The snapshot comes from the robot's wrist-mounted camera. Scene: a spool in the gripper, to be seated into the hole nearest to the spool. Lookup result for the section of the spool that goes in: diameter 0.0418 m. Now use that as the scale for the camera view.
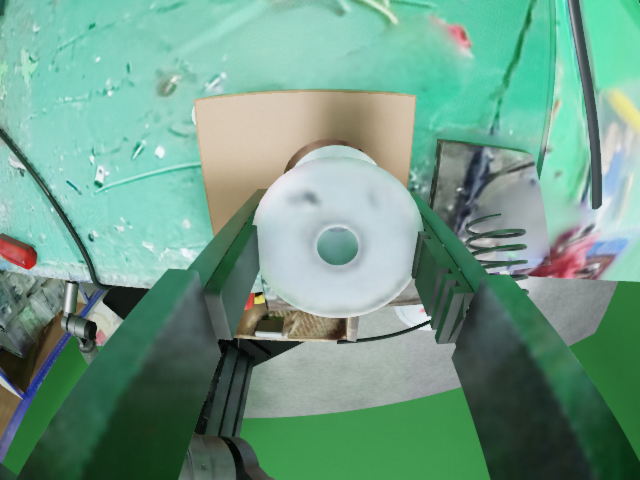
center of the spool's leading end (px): [336, 196]
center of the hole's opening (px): [330, 186]
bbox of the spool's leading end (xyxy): [285, 145, 386, 243]
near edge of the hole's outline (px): [326, 139]
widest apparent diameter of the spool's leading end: 101 px
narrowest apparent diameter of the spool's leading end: 98 px
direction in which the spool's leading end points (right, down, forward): [0.04, -0.34, 0.94]
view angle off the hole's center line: 20 deg
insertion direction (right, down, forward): [0.01, -0.51, 0.86]
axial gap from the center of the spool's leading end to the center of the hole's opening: 12 mm
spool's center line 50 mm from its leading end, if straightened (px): [343, 269]
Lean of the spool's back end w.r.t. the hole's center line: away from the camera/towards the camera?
towards
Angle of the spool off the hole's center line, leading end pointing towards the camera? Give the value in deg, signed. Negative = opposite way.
-11
